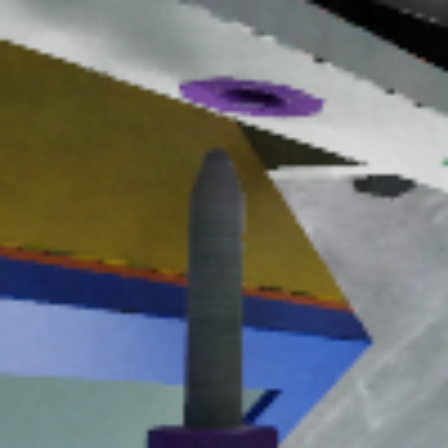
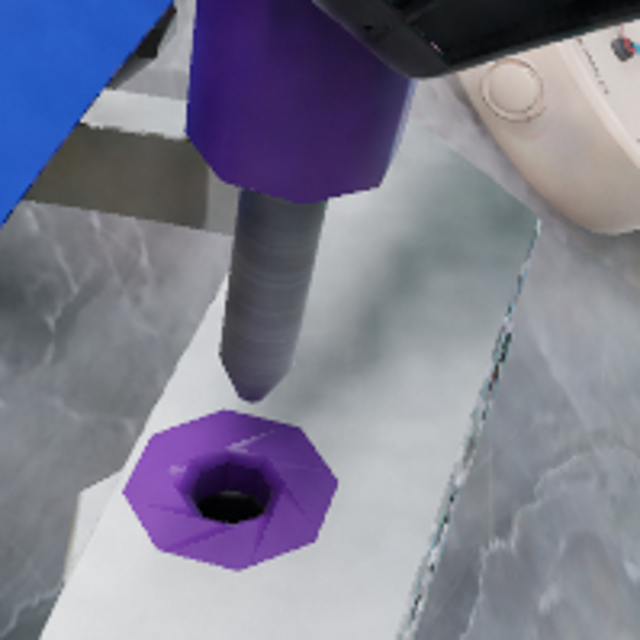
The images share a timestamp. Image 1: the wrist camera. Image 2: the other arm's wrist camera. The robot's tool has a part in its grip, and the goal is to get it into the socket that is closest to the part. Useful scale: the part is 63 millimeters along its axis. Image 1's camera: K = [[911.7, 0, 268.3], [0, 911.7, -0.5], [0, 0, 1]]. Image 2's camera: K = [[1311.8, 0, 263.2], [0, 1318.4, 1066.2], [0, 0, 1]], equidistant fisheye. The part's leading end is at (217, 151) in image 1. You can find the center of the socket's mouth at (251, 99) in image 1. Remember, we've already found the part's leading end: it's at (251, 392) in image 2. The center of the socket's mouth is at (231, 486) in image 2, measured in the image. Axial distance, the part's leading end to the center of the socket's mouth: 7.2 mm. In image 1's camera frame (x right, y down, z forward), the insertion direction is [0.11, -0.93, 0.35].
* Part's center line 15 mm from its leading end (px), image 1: (215, 290)
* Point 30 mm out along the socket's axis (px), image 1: (219, 370)
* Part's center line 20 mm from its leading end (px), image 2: (279, 223)
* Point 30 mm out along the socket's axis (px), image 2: (233, 212)
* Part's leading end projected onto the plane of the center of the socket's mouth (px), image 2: (249, 449)
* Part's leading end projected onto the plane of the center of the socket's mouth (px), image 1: (225, 89)
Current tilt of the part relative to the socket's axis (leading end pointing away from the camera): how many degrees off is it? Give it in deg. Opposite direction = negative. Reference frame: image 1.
2
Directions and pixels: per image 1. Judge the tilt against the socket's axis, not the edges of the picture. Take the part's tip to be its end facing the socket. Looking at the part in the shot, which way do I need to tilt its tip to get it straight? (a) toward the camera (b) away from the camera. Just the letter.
a
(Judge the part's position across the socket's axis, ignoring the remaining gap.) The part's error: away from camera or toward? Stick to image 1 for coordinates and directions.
Toward the camera.
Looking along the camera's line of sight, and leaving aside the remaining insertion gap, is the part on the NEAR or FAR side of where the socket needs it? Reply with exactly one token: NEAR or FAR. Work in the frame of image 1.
NEAR
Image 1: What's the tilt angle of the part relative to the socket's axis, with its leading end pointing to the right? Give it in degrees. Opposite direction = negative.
-7
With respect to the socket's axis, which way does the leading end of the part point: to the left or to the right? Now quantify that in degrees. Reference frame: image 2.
5° left
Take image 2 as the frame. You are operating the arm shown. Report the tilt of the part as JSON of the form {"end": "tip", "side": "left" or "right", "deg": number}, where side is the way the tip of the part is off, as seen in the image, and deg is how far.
{"end": "tip", "side": "left", "deg": 5}
